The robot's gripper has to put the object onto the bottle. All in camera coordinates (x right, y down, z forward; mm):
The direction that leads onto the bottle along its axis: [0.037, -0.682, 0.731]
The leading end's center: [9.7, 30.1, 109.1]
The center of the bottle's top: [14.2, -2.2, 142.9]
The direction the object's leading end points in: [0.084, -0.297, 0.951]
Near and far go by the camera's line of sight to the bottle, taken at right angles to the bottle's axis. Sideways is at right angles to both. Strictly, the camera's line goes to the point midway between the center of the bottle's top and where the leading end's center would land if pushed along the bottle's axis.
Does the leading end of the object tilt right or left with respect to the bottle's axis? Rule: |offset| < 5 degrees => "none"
none
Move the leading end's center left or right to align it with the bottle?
right
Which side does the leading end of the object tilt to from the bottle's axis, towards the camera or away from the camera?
away
